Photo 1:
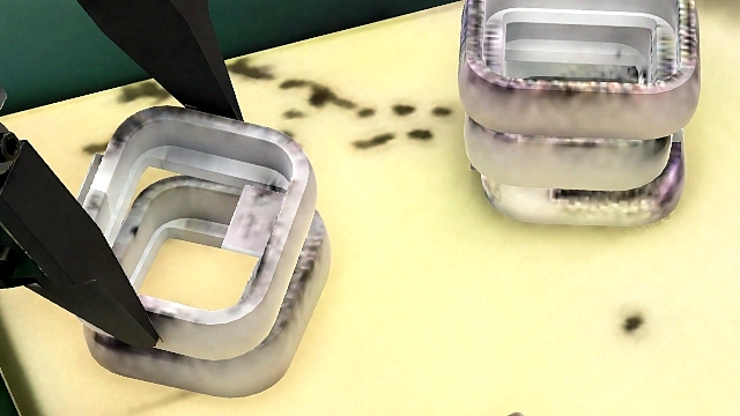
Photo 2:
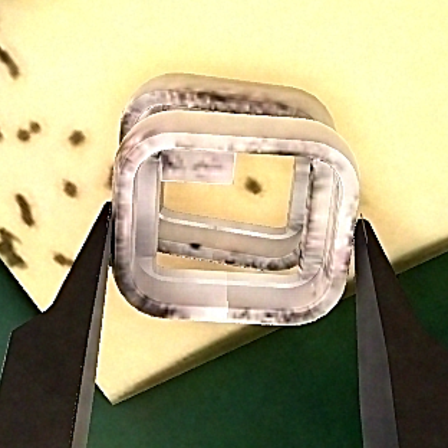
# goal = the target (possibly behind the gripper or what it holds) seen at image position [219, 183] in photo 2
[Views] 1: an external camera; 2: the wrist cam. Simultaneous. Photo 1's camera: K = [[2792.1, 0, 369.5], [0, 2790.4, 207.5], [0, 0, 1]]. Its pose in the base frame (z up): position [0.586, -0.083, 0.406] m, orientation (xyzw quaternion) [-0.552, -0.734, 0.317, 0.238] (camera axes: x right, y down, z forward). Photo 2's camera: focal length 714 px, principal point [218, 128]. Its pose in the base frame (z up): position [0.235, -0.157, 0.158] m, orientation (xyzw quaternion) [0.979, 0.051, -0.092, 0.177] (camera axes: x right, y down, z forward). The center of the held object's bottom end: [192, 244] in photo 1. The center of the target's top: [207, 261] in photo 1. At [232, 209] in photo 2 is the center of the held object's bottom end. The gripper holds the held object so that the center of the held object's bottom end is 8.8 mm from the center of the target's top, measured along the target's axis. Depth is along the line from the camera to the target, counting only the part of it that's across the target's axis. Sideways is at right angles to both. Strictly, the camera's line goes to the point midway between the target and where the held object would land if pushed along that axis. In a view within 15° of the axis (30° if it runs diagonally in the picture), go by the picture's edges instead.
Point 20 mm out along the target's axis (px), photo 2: [199, 224]
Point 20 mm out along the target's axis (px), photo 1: [203, 188]
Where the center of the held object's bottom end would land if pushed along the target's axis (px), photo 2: [239, 191]
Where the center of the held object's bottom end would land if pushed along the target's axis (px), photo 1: [193, 276]
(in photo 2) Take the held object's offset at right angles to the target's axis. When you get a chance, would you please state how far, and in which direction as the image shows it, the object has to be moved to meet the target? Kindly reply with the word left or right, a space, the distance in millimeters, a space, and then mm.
left 4.9 mm
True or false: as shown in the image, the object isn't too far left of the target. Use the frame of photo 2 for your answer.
True
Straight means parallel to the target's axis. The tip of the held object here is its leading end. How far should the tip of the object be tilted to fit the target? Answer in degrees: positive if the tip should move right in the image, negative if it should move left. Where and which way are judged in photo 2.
+11°
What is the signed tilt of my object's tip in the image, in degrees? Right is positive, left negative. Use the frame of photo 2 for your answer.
-11°
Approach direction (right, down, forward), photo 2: [0.20, -0.34, 0.92]
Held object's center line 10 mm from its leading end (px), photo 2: [234, 229]
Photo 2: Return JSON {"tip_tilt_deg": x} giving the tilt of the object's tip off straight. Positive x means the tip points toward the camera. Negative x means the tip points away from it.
{"tip_tilt_deg": -7}
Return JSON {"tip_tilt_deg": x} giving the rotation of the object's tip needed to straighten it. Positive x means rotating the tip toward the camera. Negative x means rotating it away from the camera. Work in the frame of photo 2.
{"tip_tilt_deg": 7}
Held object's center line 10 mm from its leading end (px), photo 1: [188, 216]
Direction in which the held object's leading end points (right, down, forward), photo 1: [0.01, 0.56, 0.83]
